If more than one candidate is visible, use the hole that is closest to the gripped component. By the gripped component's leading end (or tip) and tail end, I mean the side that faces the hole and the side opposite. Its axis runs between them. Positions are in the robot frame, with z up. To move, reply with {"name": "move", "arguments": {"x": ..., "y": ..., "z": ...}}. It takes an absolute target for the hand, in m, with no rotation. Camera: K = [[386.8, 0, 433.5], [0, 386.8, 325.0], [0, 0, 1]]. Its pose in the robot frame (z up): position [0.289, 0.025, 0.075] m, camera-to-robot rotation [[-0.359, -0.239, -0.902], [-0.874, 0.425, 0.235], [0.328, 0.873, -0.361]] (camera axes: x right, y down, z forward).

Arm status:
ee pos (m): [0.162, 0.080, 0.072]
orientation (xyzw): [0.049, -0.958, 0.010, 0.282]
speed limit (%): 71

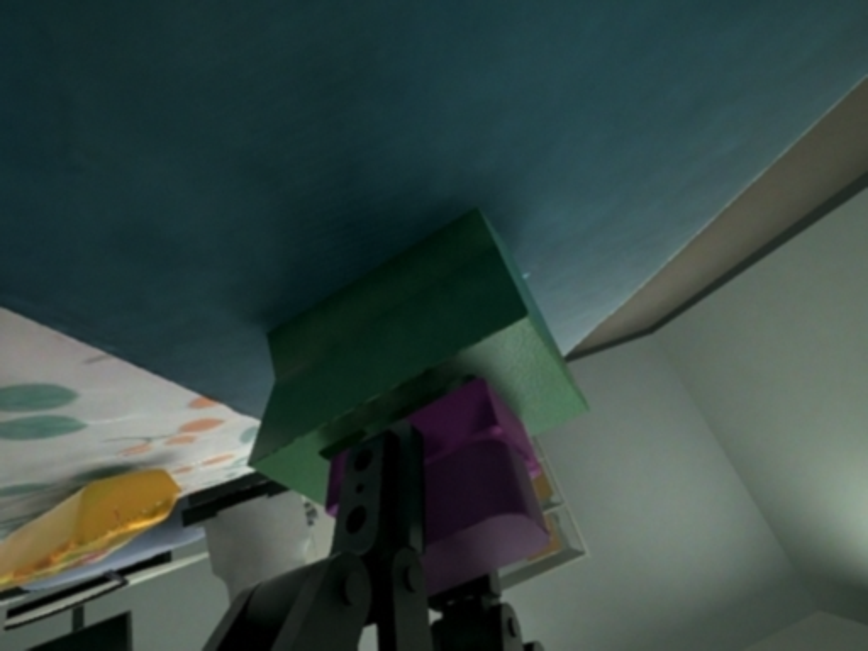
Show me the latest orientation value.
[0.049, -0.958, 0.010, 0.282]
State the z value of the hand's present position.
0.072 m
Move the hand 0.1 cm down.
{"name": "move", "arguments": {"x": 0.162, "y": 0.080, "z": 0.071}}
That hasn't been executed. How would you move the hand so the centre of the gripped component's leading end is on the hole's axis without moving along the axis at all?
{"name": "move", "arguments": {"x": 0.163, "y": 0.083, "z": 0.072}}
